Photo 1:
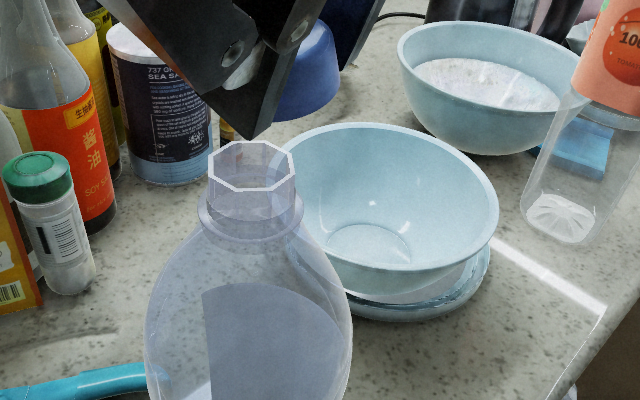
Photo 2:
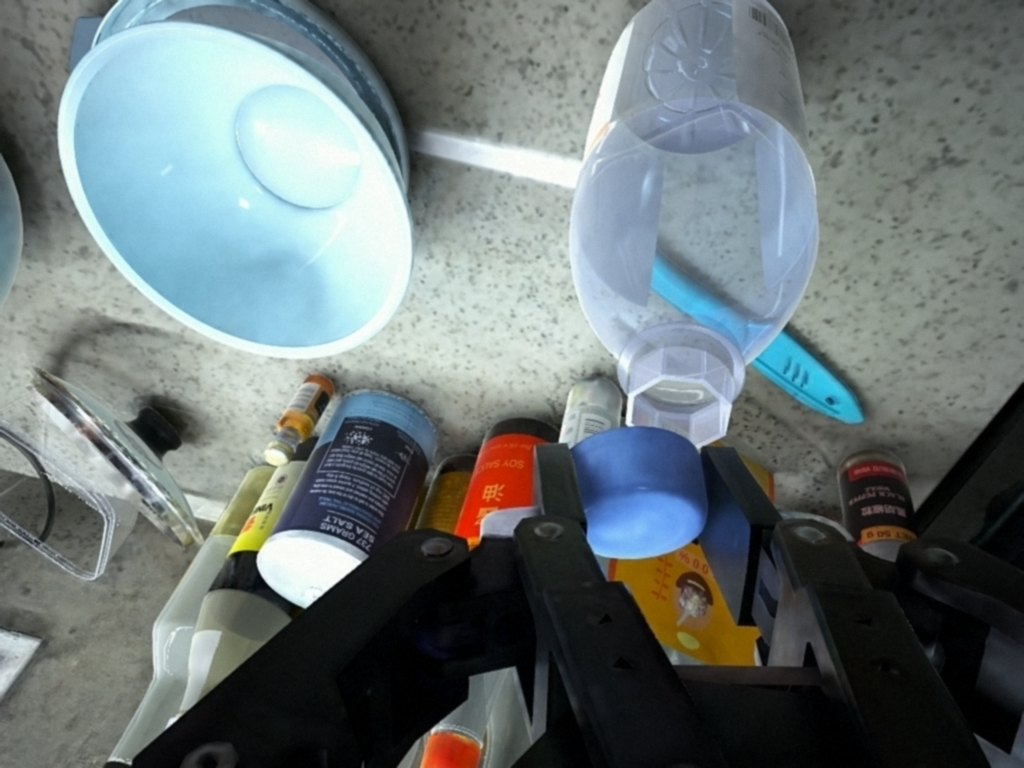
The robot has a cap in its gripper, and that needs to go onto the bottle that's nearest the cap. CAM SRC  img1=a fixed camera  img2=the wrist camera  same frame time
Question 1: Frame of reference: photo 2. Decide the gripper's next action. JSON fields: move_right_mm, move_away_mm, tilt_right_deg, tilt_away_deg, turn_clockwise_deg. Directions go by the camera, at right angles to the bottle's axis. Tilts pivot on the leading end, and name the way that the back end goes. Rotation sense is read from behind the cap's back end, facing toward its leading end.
{"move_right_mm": 10.0, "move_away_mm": 3.0, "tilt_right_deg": -11, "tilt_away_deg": -8, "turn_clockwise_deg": 0}
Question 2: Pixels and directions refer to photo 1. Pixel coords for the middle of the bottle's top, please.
(251, 164)
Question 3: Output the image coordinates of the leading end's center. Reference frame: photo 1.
(283, 88)
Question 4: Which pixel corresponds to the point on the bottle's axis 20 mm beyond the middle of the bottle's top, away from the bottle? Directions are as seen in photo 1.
(251, 104)
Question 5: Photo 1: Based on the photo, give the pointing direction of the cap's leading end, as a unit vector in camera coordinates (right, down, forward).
[0.13, 0.70, 0.70]
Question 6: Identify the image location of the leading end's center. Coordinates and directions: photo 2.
(629, 468)
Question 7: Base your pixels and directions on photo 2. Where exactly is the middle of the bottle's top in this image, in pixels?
(677, 414)
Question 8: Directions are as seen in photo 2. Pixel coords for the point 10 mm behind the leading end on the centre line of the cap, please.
(634, 506)
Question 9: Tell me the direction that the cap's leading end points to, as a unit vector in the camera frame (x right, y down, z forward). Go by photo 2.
[0.00, -0.75, 0.66]
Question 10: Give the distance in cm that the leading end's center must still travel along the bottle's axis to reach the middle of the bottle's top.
2.22 cm
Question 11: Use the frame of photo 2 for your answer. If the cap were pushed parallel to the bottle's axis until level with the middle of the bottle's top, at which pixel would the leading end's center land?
(637, 402)
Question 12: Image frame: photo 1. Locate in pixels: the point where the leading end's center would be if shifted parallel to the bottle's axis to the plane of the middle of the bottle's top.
(280, 153)
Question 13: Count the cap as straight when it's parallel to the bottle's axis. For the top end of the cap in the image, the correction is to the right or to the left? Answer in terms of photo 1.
right
